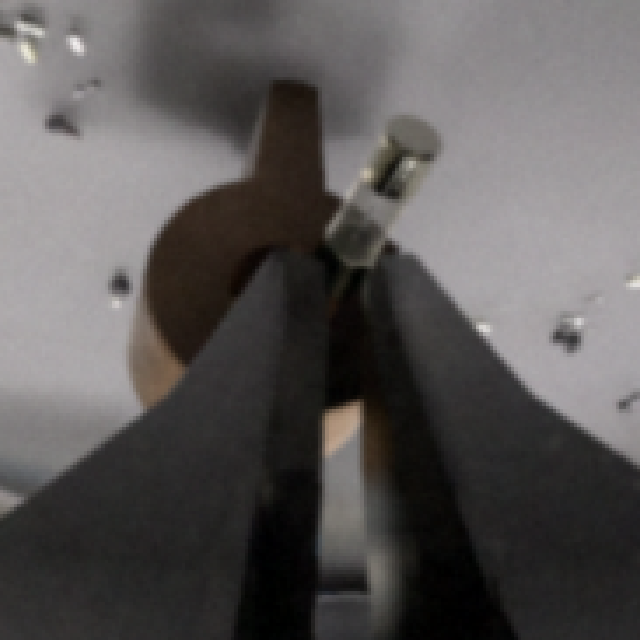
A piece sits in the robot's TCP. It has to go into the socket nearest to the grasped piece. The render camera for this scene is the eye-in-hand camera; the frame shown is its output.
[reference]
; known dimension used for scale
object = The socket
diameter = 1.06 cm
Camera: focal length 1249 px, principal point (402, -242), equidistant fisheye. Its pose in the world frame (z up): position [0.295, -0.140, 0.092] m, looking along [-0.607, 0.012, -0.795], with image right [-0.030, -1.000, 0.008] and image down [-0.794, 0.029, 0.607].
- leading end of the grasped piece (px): (331, 277)
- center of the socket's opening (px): (283, 290)
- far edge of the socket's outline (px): (303, 250)
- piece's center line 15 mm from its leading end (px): (394, 171)
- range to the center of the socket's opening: 12.5 cm
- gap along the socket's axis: 11.1 mm
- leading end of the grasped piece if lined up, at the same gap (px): (308, 236)
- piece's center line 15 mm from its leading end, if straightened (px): (375, 192)
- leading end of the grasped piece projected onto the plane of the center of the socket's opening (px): (304, 329)
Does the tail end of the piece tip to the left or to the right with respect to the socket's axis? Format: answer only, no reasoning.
right
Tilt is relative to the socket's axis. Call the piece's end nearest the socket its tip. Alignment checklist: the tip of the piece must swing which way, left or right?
right
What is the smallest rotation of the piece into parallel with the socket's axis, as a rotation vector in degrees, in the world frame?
[-3, -10, 6]
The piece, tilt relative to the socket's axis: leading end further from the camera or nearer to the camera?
nearer
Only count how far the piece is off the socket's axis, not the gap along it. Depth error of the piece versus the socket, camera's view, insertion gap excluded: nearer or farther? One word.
nearer
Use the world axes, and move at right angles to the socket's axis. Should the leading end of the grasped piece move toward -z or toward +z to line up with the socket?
-z
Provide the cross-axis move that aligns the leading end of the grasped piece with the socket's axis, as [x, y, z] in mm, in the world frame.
[0.7, 2.2, -4.0]
